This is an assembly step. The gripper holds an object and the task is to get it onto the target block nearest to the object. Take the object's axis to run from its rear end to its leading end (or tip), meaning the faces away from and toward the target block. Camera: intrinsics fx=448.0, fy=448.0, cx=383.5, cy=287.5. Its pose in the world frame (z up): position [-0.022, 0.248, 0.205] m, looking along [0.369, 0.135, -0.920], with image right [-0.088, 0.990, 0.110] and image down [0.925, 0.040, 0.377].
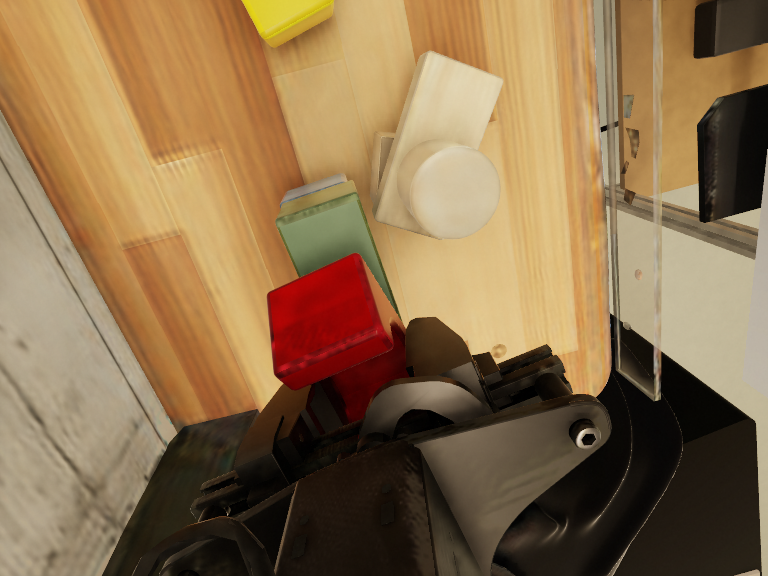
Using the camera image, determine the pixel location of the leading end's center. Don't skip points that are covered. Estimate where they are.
[352, 324]

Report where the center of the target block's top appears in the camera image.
[346, 285]

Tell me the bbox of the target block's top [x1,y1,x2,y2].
[272, 192, 409, 365]

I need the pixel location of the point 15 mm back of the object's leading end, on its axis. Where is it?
[361, 361]

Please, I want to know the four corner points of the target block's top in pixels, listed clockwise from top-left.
[272, 222], [357, 192], [409, 340], [336, 365]

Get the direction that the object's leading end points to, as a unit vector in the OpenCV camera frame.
[-0.24, -0.71, 0.66]

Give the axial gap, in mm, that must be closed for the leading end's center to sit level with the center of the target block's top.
17.2 mm

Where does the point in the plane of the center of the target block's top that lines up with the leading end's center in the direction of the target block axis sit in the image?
[350, 302]

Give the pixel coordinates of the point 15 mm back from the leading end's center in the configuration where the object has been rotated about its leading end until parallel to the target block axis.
[354, 346]

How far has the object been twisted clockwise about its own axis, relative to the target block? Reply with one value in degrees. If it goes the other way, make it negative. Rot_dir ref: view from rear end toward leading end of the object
-7

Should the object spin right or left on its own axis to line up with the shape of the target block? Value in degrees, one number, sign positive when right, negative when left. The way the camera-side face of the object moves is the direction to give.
7

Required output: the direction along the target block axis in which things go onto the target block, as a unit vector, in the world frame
[0.00, 0.00, -1.00]

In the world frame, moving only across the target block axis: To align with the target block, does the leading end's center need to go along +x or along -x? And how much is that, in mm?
6.8 mm -x

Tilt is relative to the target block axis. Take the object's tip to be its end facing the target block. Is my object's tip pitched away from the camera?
No.

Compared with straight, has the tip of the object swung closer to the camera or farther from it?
closer

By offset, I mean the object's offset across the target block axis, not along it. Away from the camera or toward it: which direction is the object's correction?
Toward the camera.

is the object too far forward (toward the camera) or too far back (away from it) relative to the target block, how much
too far back, 7.0 mm

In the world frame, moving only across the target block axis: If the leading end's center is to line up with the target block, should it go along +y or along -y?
-y

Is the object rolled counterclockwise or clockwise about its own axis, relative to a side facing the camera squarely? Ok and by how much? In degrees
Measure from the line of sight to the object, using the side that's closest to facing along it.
15° counterclockwise

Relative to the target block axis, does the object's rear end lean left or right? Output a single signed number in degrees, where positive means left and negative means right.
-7

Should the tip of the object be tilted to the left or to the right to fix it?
The tip should be tilted to the right.

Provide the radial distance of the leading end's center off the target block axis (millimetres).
7.0
